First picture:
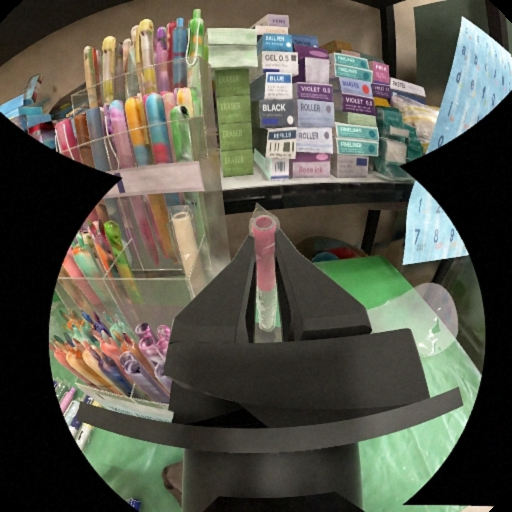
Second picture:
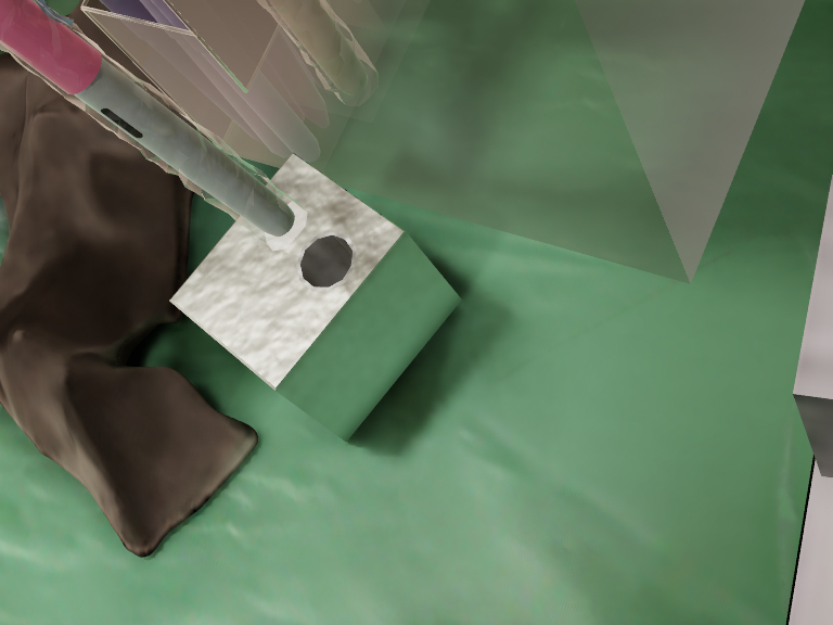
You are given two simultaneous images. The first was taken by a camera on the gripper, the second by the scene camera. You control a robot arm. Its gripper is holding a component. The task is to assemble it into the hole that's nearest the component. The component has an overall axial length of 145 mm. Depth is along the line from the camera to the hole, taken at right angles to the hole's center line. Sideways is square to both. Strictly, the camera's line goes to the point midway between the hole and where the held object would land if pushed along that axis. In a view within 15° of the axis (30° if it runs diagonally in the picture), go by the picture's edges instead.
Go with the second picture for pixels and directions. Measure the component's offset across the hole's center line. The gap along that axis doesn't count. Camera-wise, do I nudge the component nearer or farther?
nearer
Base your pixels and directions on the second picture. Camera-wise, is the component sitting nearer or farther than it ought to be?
farther
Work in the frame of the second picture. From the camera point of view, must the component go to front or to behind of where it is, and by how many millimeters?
To front, 2.8 mm
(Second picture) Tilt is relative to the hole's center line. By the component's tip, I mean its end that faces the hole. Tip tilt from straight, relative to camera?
16° toward the camera.
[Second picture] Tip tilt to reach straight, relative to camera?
16° away from the camera.
